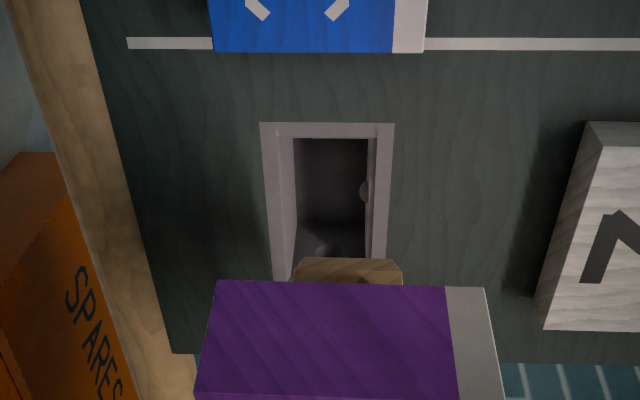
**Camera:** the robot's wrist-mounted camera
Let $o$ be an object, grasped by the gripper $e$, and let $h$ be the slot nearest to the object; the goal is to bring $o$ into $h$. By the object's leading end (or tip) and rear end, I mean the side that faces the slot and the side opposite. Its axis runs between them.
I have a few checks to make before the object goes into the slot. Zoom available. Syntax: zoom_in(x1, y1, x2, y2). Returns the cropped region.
zoom_in(130, 0, 520, 390)
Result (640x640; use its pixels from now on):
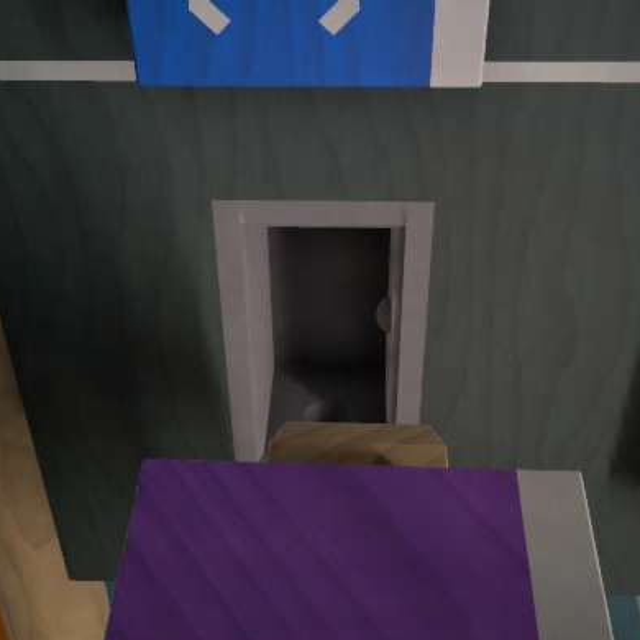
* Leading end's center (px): x=354, y=524
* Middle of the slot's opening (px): x=324, y=354
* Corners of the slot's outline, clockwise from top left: x=244, y=226, x=402, y=228, x=390, y=462, x=259, y=459
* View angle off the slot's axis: 39°
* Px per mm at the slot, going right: 7.1
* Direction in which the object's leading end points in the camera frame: [0.05, -0.69, 0.72]
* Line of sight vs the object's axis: 55°
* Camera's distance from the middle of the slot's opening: 13.6 cm
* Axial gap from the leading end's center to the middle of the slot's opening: 28.7 mm
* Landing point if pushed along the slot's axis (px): x=357, y=369
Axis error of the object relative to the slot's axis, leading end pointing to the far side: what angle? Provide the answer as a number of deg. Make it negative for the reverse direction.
-6
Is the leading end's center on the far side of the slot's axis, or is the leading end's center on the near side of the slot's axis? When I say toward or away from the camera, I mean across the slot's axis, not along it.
Far side
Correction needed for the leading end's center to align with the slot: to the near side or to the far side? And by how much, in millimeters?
2.4 mm to the near side
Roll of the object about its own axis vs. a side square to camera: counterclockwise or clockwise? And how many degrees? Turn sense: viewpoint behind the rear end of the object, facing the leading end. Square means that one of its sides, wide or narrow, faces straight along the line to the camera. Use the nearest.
1° clockwise
